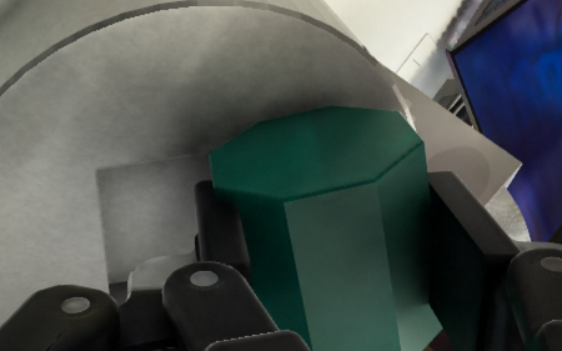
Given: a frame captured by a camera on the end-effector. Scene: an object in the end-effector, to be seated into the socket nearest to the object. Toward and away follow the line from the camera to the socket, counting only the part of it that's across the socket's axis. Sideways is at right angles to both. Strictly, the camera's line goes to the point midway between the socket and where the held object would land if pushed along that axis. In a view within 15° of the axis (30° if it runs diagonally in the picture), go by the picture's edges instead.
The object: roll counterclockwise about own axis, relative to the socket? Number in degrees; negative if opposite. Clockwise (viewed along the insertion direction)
+9
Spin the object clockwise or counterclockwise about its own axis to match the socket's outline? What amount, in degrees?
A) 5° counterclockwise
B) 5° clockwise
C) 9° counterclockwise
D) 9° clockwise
D
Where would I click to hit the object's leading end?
(310, 198)
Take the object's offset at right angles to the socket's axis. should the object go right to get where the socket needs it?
no
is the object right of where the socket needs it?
yes
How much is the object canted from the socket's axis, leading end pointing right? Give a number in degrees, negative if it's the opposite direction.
+5
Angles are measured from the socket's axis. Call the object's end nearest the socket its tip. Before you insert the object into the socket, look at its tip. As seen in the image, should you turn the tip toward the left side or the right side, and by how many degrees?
The left side, 5 degrees
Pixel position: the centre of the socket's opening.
(189, 232)
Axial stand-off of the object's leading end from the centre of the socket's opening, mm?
6.4 mm
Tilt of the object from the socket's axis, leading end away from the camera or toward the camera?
away
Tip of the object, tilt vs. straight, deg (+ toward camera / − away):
-13°
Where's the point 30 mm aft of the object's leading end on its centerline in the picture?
(337, 268)
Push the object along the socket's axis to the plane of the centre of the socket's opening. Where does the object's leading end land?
(300, 182)
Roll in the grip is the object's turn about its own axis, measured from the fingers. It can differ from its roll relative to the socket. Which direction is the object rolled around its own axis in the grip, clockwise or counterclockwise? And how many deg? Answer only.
counterclockwise, 11°
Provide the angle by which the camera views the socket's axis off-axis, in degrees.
40°
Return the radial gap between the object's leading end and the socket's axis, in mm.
27.3 mm
